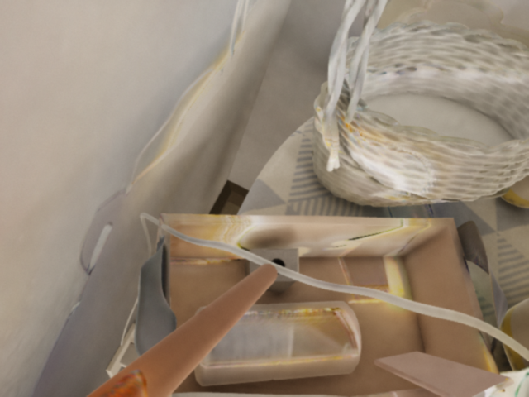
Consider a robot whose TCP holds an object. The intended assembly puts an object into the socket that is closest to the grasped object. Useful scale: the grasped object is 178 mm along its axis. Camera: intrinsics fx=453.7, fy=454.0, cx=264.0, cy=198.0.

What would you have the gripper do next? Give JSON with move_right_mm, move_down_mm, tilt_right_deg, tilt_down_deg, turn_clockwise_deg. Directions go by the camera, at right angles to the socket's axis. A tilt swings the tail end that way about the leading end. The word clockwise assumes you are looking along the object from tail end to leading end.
{"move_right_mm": -4.5, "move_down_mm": 2.9, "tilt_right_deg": 3, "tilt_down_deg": -4, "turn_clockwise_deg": 0}
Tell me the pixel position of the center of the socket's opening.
(276, 266)
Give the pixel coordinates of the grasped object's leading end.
(267, 273)
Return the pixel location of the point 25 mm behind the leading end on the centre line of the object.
(256, 283)
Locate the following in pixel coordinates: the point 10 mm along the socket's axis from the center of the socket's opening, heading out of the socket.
(275, 267)
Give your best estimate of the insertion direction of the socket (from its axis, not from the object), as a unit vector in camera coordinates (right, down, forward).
[0.13, 0.08, 0.99]
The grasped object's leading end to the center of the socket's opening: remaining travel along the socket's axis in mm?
Unclear when looking along the axis: about 85 to 116 mm. A look from the side would help.
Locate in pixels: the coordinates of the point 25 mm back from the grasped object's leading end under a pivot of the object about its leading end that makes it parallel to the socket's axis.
(260, 278)
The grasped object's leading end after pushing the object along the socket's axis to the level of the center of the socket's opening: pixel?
(283, 262)
